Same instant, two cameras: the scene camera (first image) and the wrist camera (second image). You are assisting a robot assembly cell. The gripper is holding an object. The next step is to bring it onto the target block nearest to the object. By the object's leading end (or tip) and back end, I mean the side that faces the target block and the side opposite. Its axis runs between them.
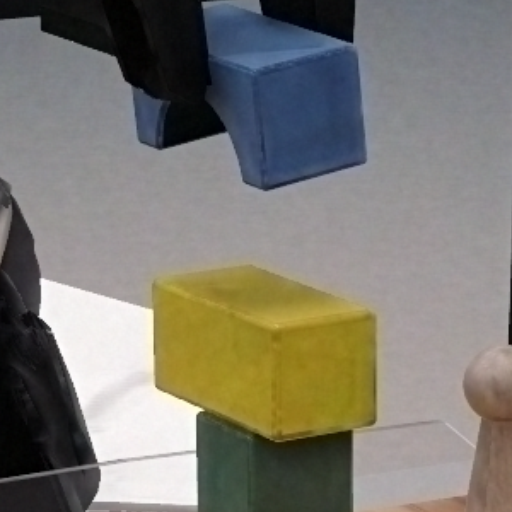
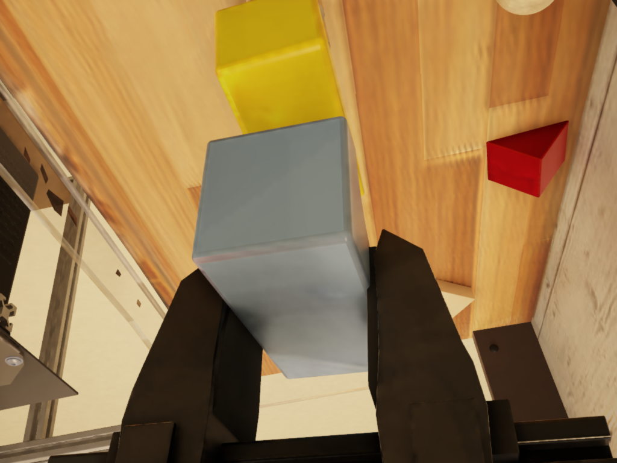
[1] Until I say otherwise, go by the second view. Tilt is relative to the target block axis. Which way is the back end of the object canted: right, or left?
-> It's canted left.
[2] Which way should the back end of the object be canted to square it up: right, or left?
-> It should be canted right.
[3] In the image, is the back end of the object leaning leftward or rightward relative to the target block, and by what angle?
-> Leftward, 7°
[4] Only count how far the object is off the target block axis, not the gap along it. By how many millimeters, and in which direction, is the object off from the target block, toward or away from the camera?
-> 7.7 mm toward the camera
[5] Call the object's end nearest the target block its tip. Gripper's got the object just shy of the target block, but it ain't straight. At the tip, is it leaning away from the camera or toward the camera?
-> Toward
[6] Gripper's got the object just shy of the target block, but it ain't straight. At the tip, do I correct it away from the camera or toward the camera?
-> Away
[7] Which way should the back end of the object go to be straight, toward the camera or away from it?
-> Toward the camera, by 3°.
